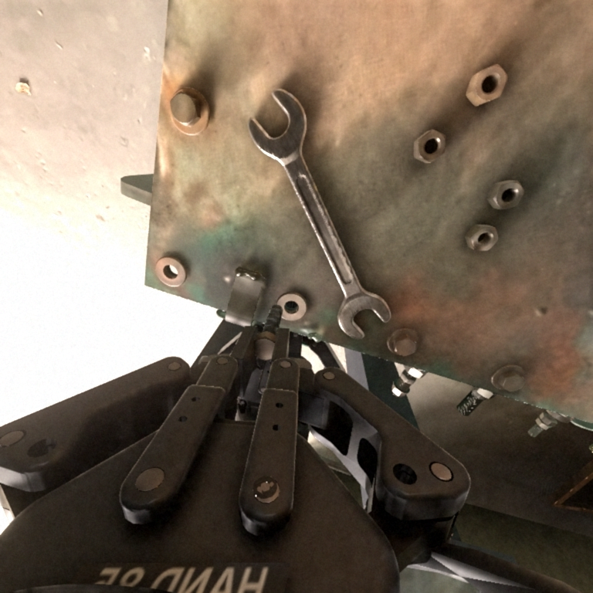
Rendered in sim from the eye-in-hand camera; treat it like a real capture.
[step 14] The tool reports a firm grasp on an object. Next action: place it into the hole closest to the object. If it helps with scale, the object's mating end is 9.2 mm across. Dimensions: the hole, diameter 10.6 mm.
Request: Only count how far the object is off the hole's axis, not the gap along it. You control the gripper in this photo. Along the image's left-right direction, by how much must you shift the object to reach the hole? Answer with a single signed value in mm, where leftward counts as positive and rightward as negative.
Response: -9.8 mm
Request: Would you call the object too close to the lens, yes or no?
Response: Yes
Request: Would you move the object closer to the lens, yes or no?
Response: No
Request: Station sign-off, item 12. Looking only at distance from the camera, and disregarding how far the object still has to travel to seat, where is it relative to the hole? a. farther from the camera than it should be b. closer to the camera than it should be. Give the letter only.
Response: b
